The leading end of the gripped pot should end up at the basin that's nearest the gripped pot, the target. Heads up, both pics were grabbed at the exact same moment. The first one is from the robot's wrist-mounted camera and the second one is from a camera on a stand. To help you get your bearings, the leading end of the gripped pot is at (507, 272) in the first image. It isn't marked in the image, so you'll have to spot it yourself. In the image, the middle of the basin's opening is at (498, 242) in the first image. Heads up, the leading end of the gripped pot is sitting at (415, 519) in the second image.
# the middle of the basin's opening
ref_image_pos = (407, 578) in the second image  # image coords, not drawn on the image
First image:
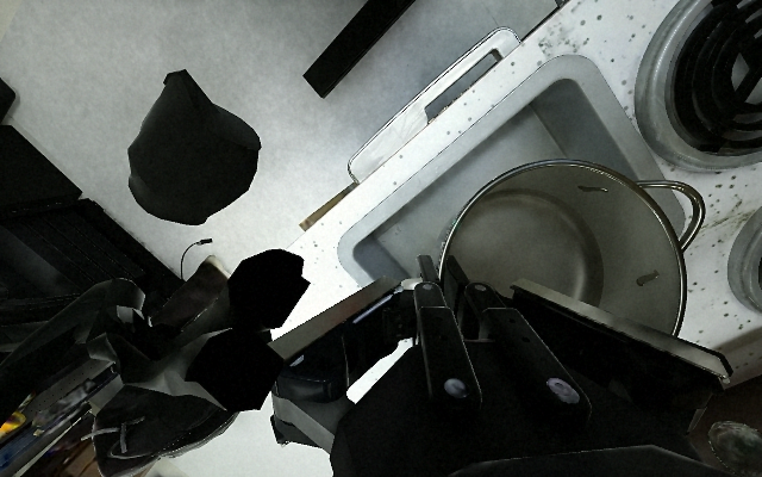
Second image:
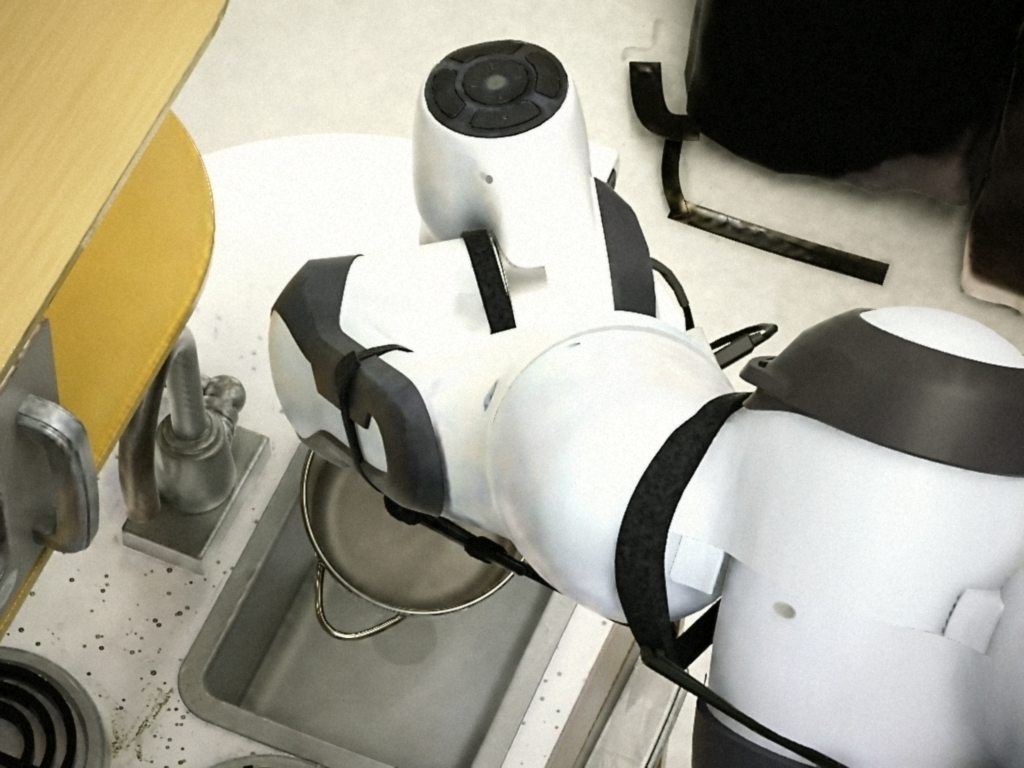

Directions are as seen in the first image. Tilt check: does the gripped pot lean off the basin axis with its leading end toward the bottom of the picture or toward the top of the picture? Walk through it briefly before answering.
Leading end at (507, 272)
50 mm back along its center line: (550, 284)
If it were straight, that would be at (536, 312)
The difference has a component of 26.5 px toward the top of the picture
At about 1.61 px/mm, that's 26.5 / 1.61 = 16.5 mm
Its back end leans asin(16.5 / 50) = 19° that way, so its leading end points toward the bottom of the picture
=> down
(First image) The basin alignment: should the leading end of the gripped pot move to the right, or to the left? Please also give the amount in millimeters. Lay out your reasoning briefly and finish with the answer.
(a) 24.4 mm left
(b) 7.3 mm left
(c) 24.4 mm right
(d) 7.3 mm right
Leading end at (507, 272), basin at (498, 242)
Gap along the axis ≈ 50.4 mm
Pushed straight in, it lands at (489, 247)
Its miss has a component of 8.5 px to the left
Scale that way ≈ 1.16 px/mm
Offset = 8.5 / 1.16 = 7.3 mm
=> d
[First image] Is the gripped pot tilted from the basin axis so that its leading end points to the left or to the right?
left
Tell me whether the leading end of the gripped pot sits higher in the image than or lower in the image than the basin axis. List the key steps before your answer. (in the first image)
Leading end at (507, 272), basin at (498, 242)
Gap along the axis ≈ 50.4 mm
Pushed straight in, it lands at (489, 247)
Its miss has a component of 5.6 px toward the bottom of the picture
Scale that way ≈ 1.06 px/mm
Offset = 5.6 / 1.06 = 5.3 mm
=> lower
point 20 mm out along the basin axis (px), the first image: (505, 251)
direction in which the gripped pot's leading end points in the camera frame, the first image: [-0.02, 0.00, 1.00]
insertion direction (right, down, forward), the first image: [0.09, -0.33, 0.94]
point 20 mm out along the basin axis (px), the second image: (407, 560)
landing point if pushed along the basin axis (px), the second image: (415, 566)
